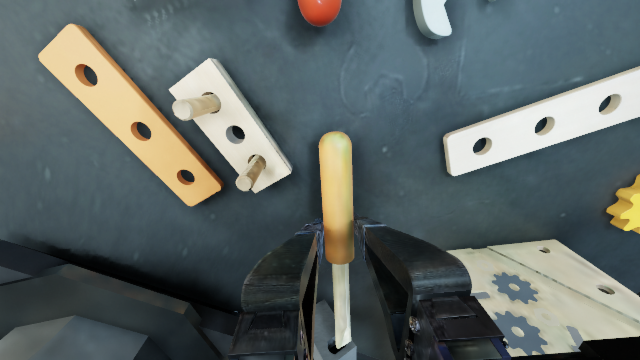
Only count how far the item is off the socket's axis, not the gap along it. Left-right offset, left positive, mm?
-5 mm

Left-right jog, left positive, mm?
5 mm

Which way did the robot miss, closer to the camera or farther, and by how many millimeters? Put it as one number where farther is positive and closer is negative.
-4 mm

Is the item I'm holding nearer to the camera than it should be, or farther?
It's nearer than it should be.

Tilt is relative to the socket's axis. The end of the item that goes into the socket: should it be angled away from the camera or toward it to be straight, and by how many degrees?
Away from the camera, 11°

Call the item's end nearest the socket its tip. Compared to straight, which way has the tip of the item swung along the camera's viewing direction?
Toward the camera

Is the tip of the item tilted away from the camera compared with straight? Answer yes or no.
no

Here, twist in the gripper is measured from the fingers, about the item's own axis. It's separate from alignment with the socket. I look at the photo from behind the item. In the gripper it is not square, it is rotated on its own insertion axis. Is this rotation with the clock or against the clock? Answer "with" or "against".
against

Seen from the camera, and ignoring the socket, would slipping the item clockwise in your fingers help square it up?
Yes

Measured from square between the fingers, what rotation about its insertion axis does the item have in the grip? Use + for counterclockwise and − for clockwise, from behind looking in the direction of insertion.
28°
